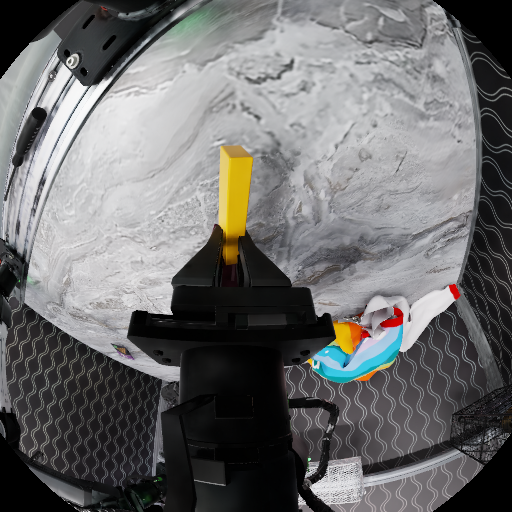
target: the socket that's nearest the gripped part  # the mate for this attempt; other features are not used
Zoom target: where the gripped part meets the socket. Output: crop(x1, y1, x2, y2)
crop(120, 150, 330, 360)
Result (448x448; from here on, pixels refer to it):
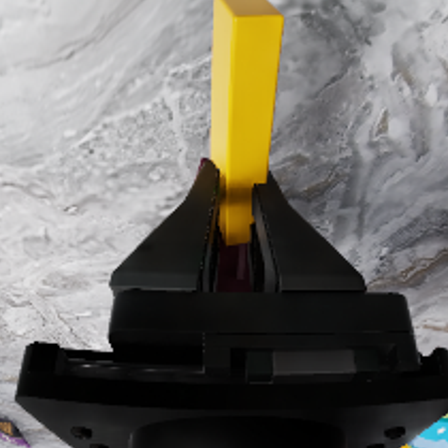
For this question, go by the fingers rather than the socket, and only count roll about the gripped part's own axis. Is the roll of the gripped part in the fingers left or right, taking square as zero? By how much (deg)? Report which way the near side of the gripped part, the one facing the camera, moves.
Right, 15 deg
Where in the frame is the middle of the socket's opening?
(223, 245)
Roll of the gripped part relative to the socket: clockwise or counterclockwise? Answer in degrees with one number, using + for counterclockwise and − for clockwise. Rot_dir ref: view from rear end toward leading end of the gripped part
18
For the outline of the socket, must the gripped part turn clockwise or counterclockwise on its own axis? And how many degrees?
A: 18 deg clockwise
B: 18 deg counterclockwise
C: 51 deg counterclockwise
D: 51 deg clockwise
A
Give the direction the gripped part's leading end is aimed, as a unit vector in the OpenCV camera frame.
[-0.11, 0.71, 0.70]
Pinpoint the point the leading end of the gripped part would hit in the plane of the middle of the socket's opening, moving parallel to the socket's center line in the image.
(224, 244)
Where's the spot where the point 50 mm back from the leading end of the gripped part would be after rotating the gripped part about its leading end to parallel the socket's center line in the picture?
(279, 118)
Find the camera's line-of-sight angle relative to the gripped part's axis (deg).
46 deg
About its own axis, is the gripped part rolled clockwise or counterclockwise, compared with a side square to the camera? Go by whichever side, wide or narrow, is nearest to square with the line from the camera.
Counterclockwise
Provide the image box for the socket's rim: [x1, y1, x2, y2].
[197, 213, 247, 280]
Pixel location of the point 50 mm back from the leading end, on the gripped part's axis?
(240, 111)
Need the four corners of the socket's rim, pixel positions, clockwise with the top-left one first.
(206, 213), (247, 224), (243, 280), (197, 268)
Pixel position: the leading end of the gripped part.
(235, 219)
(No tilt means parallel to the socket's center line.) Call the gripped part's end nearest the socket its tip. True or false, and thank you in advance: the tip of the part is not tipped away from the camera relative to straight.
False
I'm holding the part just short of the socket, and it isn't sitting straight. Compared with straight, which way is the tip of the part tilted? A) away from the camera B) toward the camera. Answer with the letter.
A
